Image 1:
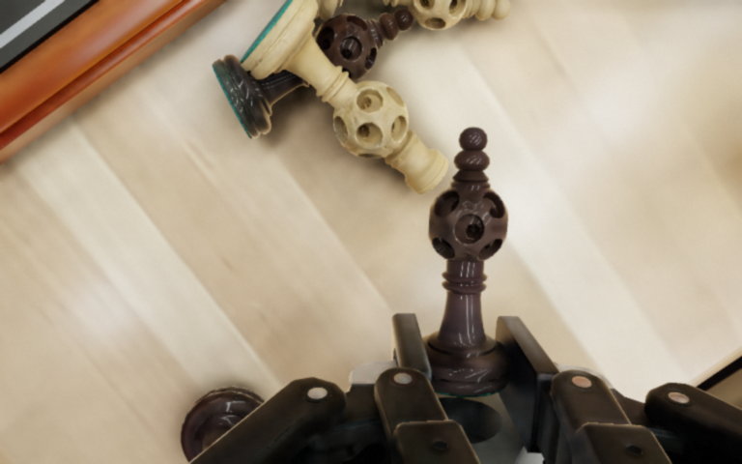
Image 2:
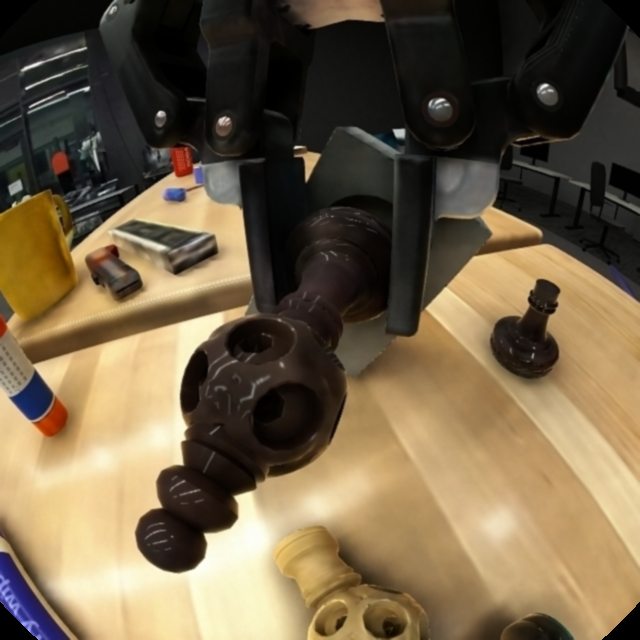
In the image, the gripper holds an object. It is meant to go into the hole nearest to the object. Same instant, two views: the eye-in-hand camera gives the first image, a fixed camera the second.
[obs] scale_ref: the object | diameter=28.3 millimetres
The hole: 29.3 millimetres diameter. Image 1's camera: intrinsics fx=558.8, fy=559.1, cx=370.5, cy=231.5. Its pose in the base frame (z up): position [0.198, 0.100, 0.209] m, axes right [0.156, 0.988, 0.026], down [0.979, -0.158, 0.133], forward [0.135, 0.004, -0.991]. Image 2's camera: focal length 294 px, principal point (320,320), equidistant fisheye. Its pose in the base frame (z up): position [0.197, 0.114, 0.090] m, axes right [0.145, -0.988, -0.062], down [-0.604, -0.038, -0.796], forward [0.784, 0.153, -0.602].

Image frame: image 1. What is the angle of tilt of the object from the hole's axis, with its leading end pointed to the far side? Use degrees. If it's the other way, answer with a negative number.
1

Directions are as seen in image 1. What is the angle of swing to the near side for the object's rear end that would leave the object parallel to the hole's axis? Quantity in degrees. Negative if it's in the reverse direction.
-1

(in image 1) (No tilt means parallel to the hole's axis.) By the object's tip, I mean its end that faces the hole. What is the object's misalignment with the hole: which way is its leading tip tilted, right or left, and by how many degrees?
Left, 3 degrees

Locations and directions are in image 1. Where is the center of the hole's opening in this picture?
(450,419)

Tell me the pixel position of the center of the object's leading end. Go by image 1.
(459,375)

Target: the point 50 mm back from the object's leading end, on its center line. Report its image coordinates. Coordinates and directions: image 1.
(466,199)

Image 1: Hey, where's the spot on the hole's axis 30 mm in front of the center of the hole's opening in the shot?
(447,317)

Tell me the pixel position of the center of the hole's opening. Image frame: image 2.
(364,244)

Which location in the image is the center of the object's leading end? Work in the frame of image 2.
(346,260)

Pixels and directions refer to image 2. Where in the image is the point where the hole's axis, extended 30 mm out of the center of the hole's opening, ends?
(344,301)

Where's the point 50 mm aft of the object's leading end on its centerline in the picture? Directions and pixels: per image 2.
(245,432)

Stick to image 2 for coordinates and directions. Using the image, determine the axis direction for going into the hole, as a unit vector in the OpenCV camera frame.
[0.26, -0.60, 0.76]

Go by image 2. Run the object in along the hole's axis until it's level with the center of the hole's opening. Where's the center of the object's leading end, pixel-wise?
(354,241)

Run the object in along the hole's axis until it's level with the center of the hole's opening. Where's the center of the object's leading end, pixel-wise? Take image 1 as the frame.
(460,420)

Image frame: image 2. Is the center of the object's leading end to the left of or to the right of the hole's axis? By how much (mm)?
left, 2.9 mm
